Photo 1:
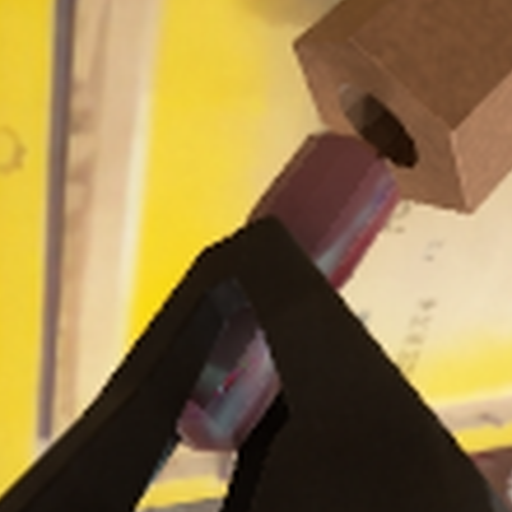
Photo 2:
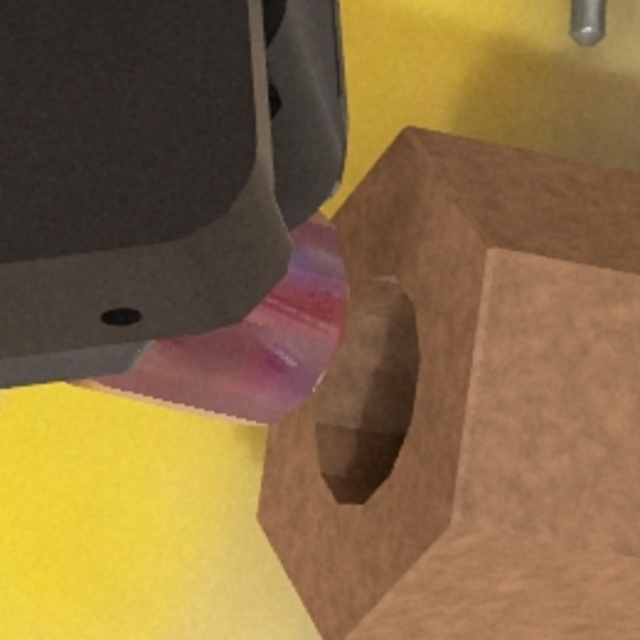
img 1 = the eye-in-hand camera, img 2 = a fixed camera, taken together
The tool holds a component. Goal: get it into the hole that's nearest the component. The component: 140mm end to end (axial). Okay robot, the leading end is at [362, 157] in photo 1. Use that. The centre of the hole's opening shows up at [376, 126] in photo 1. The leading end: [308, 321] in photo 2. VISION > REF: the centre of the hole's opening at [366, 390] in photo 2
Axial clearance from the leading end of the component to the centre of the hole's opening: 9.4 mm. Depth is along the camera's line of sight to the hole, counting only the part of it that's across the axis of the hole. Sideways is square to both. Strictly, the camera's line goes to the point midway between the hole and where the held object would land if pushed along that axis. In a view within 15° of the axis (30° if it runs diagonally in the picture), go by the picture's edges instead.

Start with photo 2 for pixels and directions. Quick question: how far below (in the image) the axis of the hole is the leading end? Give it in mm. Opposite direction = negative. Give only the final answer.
-5.2

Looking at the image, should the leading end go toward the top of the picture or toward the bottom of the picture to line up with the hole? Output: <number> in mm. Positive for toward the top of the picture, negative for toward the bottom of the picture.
-5.2

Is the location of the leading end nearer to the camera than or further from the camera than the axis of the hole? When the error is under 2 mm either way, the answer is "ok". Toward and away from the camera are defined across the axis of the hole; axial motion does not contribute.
nearer

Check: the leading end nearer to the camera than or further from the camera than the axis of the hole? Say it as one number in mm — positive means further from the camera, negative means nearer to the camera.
-5.7

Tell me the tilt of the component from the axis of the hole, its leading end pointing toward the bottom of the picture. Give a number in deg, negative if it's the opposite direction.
3.4

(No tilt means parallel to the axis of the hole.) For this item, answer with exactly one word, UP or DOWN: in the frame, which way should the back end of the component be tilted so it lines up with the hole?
DOWN

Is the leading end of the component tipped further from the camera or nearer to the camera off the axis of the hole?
further

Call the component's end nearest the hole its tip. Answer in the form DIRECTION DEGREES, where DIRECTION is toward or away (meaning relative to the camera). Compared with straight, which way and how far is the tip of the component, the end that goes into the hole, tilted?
away 12.7

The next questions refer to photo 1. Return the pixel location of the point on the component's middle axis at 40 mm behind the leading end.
[234, 337]

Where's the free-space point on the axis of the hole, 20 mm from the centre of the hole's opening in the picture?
[306, 194]

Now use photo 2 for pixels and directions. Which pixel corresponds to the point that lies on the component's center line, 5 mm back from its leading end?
[263, 309]

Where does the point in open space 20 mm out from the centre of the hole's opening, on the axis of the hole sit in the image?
[165, 355]

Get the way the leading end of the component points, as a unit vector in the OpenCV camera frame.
[0.76, 0.19, 0.62]

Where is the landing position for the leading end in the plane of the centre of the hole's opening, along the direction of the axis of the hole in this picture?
[402, 338]

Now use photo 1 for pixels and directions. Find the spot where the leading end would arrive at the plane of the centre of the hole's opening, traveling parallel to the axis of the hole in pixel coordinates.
[395, 124]

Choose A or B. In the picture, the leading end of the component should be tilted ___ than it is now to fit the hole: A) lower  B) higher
A

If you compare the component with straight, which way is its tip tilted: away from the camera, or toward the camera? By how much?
Away from the camera, 9.6 degrees

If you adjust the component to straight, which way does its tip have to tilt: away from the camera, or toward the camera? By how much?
Toward the camera, 9.6 degrees
